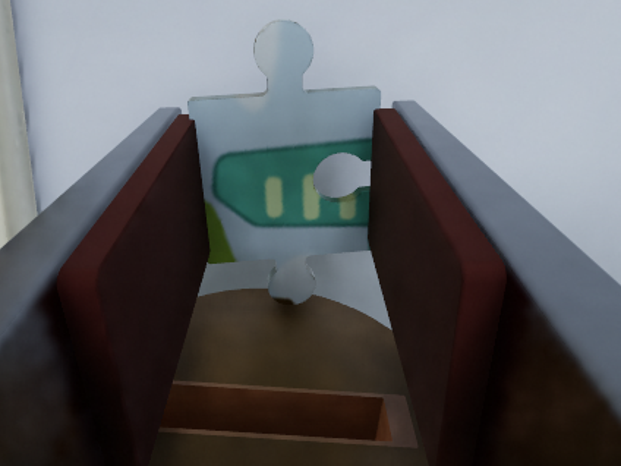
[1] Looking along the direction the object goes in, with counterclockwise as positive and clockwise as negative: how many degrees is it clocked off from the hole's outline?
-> 7°
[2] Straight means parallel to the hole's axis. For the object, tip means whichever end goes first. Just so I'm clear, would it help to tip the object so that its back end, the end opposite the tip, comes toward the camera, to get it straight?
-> No
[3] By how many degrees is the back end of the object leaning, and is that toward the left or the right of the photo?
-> 5°, toward the left.
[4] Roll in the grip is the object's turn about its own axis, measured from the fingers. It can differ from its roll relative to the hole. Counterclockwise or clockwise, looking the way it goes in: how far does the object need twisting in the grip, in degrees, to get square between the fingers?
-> clockwise, 7 degrees
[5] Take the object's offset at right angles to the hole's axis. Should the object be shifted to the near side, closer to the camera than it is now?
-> Yes
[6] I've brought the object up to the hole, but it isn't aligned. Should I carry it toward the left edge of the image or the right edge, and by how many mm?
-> The left edge, 3.0 mm
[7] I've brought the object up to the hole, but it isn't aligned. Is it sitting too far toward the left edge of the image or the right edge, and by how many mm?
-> The right edge, 3.0 mm
